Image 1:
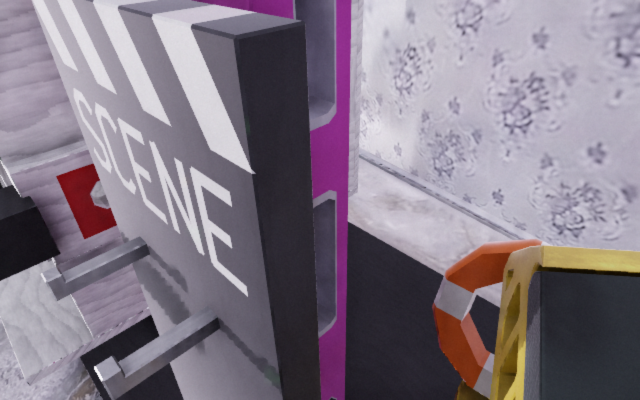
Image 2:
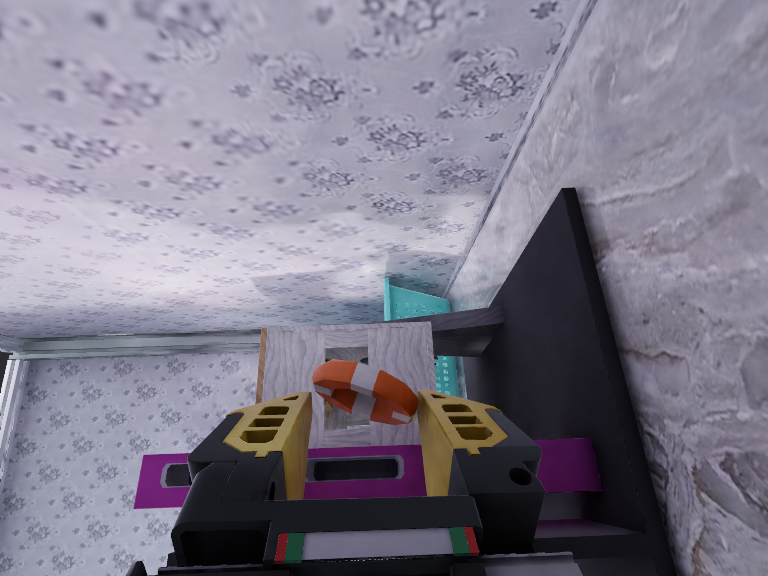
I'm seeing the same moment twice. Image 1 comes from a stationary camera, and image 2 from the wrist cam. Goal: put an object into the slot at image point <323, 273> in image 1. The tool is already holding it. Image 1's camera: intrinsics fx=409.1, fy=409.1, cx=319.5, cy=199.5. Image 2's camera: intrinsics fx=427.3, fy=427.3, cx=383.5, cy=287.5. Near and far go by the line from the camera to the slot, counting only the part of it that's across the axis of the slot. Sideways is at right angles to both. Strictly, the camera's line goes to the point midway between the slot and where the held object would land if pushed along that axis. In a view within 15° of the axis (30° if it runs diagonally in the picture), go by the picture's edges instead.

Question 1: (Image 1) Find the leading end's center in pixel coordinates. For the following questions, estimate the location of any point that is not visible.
(441, 286)
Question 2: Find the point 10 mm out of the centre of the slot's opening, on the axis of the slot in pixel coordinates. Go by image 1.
(349, 291)
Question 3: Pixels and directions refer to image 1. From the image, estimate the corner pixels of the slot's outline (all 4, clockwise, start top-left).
(306, 212), (335, 195), (335, 318), (312, 338)
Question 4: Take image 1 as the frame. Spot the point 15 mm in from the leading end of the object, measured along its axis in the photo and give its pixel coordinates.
(493, 312)
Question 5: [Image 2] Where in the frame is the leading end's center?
(364, 409)
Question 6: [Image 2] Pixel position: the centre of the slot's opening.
(352, 468)
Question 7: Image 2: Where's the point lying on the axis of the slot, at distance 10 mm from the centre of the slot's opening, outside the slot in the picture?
(350, 467)
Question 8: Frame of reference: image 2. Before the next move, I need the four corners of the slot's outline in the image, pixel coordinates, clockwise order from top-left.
(305, 459), (398, 455), (399, 477), (305, 481)
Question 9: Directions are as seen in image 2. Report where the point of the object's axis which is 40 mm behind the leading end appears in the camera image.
(365, 380)
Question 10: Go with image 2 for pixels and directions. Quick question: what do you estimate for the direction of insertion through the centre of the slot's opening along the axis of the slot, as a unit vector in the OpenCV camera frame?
[0.01, 0.41, 0.91]
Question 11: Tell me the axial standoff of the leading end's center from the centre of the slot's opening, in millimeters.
23.3 mm
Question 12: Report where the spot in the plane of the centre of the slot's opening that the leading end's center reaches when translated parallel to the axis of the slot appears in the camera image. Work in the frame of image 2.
(366, 415)
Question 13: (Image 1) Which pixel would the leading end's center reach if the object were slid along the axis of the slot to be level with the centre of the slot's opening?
(378, 249)
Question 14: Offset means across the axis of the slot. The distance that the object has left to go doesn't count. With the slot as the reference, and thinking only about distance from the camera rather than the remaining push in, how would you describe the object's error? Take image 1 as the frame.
Further from the camera than the target
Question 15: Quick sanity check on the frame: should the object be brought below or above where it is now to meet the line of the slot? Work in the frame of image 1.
Below
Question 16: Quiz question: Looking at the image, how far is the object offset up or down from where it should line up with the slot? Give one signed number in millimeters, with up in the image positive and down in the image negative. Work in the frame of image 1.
+14.7 mm
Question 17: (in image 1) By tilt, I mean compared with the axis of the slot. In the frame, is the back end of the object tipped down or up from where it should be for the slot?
up
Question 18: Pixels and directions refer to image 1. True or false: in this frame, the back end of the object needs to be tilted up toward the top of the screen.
False
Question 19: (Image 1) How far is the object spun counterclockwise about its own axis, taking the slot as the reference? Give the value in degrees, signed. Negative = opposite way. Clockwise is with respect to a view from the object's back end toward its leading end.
-20.3
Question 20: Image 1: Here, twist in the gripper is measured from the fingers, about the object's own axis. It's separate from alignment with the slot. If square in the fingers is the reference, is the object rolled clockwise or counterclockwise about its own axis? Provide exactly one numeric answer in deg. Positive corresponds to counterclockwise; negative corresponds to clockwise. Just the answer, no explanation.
-19.8
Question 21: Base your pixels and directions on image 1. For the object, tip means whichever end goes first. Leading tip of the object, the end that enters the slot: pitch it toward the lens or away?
Away
